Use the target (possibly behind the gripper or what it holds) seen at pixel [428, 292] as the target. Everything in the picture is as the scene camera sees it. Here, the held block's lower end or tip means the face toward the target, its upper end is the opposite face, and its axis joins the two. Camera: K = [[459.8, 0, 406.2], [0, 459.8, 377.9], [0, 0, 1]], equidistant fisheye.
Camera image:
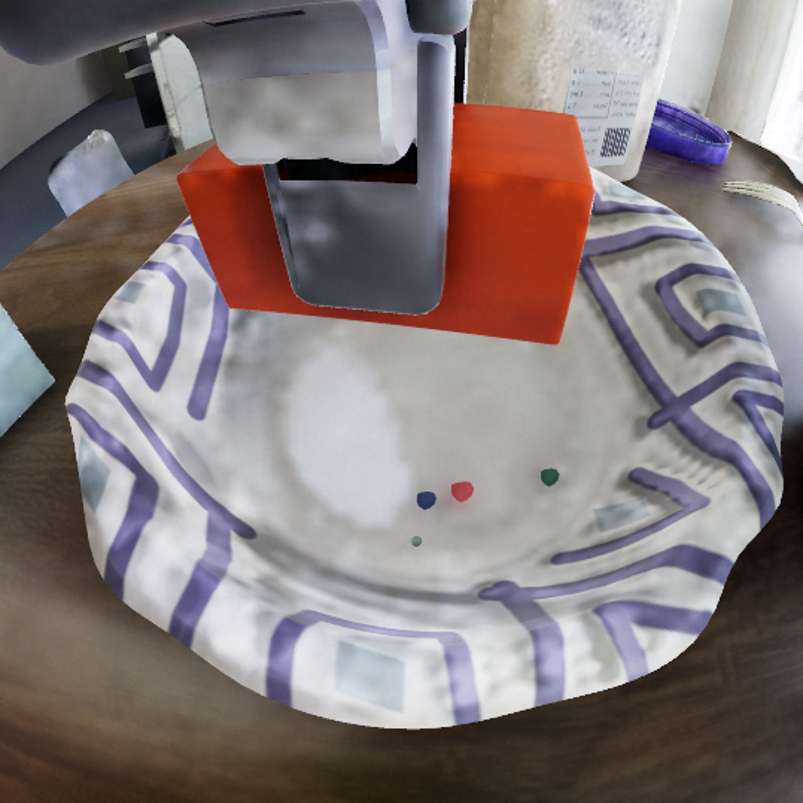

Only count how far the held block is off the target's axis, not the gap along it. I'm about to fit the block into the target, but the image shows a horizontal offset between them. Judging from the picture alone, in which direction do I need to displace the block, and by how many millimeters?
Right, 5.6 mm.
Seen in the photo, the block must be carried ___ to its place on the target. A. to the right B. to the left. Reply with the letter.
A
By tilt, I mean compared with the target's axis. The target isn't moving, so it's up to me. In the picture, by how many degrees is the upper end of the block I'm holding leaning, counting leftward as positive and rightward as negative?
3°
